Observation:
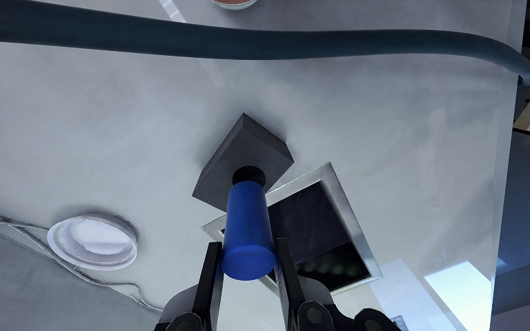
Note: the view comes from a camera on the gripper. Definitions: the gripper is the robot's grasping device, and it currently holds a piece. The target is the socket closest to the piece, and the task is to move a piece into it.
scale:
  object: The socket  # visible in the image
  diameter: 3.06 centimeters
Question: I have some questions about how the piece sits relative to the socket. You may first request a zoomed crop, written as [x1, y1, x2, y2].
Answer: [160, 140, 310, 290]
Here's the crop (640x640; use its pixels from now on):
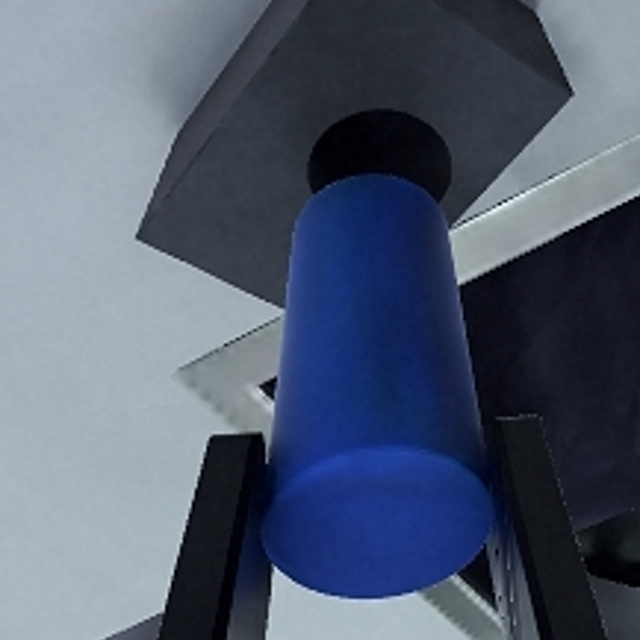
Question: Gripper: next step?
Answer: Move the piece 1.9 mm right and 2.4 mm closer to the camera. Then push it straight in.
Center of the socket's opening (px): (380, 172)
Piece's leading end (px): (371, 238)
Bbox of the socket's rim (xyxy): [307, 109, 451, 230]
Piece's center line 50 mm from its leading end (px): (378, 456)
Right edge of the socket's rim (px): (452, 171)
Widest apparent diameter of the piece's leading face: 155 px
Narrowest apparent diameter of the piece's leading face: 125 px
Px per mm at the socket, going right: 4.8
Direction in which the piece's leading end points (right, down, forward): [-0.10, -0.46, 0.88]
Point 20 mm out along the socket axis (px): (381, 230)
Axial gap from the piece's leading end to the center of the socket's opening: 19.2 mm
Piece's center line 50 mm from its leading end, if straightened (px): (371, 464)
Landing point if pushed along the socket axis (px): (371, 181)
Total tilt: 2 degrees
